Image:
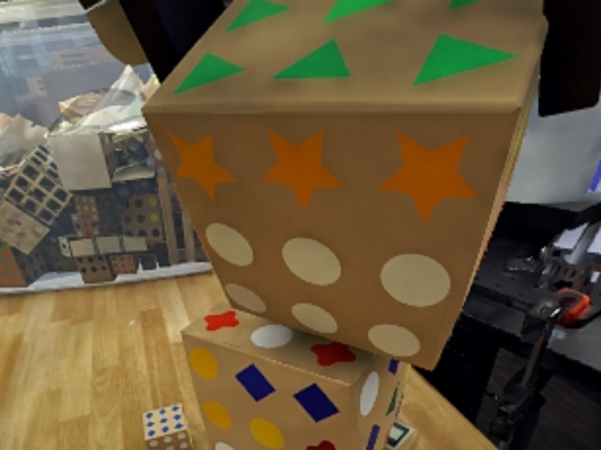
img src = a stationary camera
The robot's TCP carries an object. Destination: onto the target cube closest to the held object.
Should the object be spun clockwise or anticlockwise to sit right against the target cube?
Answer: clockwise
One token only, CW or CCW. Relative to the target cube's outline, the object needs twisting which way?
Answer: CW
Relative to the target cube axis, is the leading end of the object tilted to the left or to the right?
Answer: right
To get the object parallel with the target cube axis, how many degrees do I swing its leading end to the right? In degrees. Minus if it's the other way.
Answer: -5
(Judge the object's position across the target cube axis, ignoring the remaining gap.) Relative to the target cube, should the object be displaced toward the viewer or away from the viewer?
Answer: Away from the viewer
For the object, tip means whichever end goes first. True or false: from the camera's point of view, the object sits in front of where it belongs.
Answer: True
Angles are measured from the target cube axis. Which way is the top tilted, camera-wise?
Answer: Toward the camera.
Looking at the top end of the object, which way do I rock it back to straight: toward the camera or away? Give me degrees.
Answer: Away from the camera, 22°
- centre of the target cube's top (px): (305,305)
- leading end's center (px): (364,260)
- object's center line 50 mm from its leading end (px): (359,48)
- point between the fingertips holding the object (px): (376,153)
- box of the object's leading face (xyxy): [230, 183, 501, 374]
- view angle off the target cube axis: 61 deg
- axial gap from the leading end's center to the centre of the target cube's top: 15.5 mm
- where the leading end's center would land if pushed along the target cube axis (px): (361,310)
